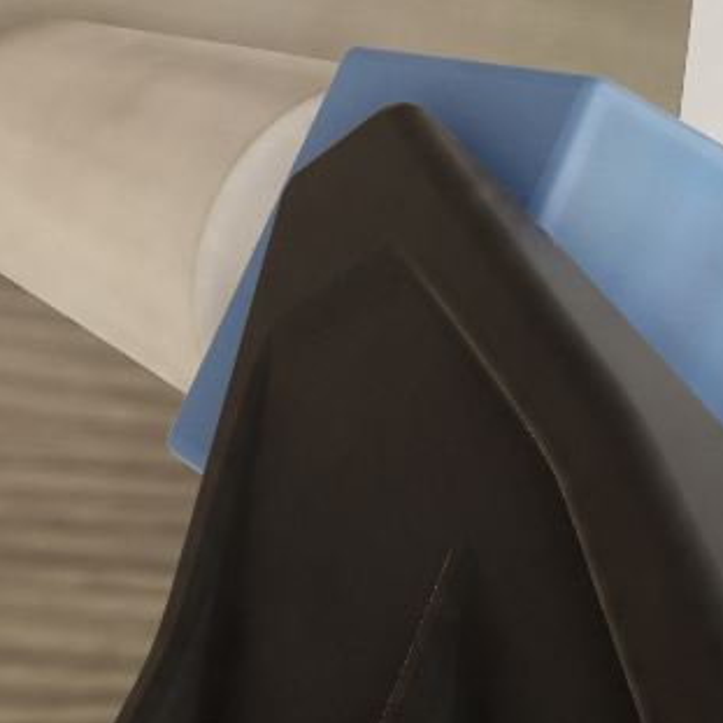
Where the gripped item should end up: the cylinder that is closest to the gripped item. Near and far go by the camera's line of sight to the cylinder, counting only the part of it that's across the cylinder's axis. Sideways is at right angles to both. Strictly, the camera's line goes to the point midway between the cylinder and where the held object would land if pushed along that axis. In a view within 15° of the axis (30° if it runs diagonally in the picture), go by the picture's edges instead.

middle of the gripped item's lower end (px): [444, 331]
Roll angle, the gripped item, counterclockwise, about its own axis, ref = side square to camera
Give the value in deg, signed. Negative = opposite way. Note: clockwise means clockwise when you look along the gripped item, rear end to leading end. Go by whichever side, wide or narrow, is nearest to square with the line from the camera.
-3.9
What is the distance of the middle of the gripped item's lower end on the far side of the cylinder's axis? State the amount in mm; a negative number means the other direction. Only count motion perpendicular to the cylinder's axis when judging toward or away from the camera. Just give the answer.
-4.0
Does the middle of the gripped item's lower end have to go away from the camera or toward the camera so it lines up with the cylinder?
away
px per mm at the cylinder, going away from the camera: 12.2
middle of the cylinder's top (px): [391, 277]
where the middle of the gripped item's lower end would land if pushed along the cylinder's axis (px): [335, 285]
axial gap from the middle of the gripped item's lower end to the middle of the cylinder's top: 17.6 mm
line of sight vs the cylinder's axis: 27.0°
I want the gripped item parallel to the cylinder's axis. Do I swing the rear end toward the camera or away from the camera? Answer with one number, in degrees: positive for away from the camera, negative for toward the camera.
-1.2
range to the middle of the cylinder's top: 14.6 cm
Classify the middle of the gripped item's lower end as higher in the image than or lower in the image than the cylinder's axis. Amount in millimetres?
lower, 2.0 mm
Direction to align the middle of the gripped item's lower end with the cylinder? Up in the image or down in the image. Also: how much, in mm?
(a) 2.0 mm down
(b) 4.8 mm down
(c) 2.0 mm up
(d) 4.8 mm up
c
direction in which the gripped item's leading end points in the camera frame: [-0.45, -0.03, 0.89]
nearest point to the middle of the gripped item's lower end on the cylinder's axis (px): [506, 321]
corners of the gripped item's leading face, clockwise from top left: [347, 38], [696, 228], [537, 607], [156, 448]
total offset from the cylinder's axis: 4.5 mm
